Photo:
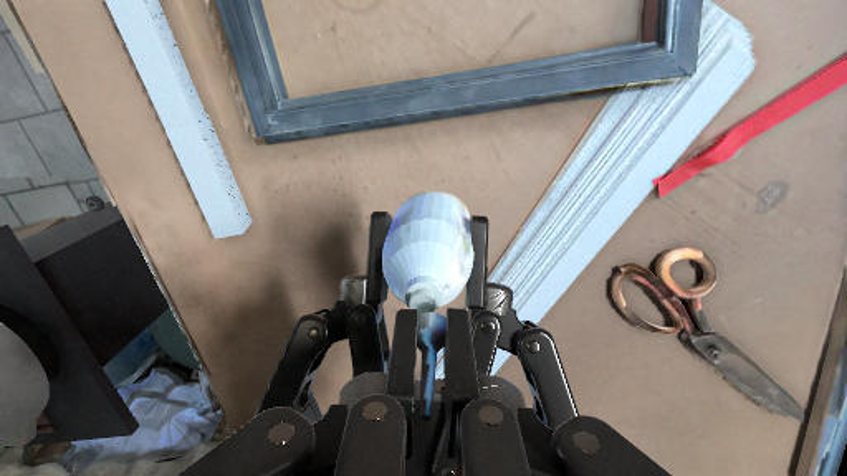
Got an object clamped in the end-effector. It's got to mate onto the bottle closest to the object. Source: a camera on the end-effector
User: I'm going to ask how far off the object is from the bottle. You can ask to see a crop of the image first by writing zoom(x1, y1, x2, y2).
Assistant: zoom(350, 240, 550, 440)
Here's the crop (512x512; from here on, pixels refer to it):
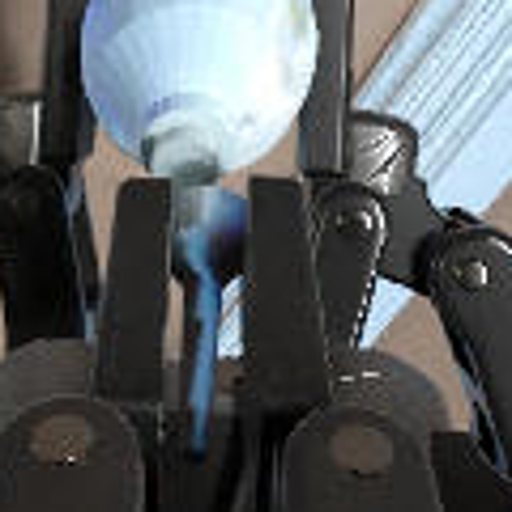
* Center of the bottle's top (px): [185, 167]
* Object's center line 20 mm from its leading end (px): [197, 357]
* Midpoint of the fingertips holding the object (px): [206, 242]
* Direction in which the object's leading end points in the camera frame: [0.07, -0.58, 0.81]
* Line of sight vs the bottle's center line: 34°
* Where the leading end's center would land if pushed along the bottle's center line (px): [209, 190]
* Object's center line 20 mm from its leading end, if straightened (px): [198, 332]
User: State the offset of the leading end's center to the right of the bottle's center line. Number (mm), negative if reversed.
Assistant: 3.4
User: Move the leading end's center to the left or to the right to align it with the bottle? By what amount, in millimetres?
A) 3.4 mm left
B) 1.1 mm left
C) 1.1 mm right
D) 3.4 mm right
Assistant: A
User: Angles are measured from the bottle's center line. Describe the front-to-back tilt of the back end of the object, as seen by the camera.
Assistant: Leaning away from the camera
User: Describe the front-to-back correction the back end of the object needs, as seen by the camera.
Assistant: Leaning toward the camera
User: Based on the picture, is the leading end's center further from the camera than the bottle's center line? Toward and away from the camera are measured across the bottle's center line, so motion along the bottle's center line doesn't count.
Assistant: Yes
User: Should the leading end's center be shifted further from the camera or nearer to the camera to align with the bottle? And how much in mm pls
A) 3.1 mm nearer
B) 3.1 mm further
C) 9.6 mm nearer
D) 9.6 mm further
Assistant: A
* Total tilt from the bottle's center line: 11°
